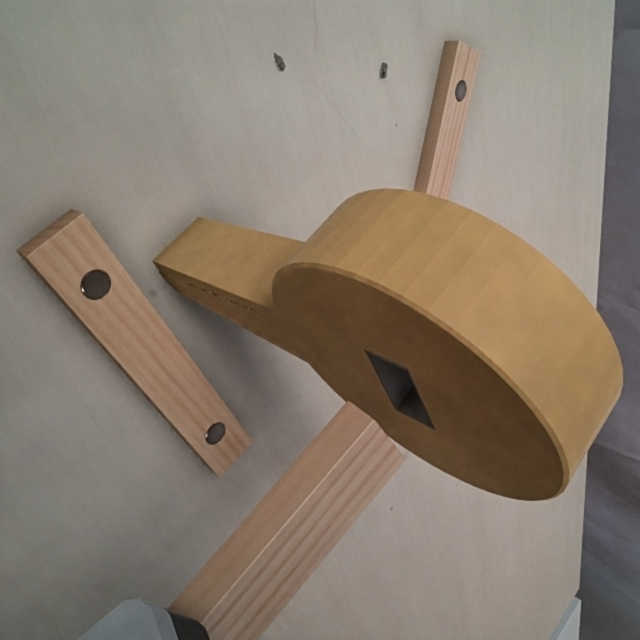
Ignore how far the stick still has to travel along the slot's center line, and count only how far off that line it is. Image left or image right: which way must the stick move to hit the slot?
Image left

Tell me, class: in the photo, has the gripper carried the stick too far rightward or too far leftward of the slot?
It has carried it too far rightward.

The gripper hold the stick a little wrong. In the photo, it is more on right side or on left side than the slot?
Right side

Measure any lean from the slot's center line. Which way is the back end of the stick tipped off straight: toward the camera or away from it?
The back end is tipped away from the camera.

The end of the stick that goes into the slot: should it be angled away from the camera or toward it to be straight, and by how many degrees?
Away from the camera, 8.4°

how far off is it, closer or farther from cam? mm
closer, 2.8 mm

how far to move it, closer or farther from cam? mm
farther, 2.8 mm

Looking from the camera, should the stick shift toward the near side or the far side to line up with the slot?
Far side

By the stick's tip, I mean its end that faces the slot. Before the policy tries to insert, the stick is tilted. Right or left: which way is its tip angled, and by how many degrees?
Right, 3.2 degrees
